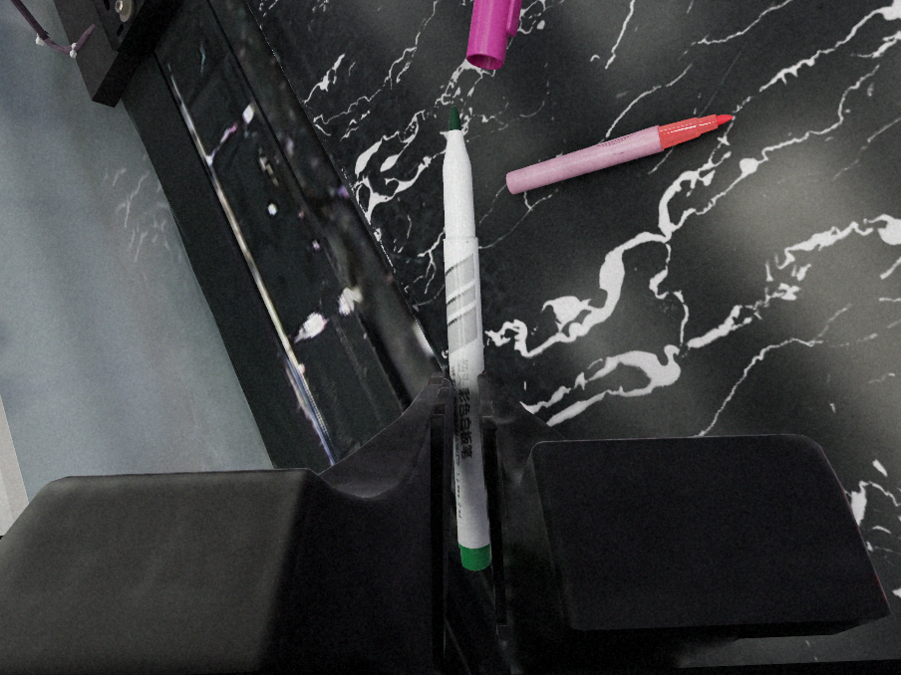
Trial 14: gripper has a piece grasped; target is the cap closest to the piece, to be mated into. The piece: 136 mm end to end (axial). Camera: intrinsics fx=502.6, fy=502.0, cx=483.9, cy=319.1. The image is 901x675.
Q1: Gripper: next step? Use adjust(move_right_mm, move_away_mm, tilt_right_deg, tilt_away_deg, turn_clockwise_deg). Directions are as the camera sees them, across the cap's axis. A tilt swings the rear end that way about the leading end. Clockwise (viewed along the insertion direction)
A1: adjust(6.6, 5.3, -12, 0, 0)
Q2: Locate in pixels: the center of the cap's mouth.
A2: [484, 62]
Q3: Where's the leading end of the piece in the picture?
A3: [454, 106]
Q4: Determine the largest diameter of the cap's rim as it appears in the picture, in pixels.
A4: 33
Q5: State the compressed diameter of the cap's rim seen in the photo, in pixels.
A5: 12
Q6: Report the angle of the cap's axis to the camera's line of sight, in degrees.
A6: 70
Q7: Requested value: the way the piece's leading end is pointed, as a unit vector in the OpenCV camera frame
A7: [-0.04, -0.99, -0.13]
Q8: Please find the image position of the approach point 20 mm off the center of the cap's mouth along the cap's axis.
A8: [473, 134]
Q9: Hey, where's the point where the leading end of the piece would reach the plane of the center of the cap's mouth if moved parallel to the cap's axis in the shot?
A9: [462, 49]
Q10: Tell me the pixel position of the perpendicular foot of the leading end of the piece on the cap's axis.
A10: [476, 115]
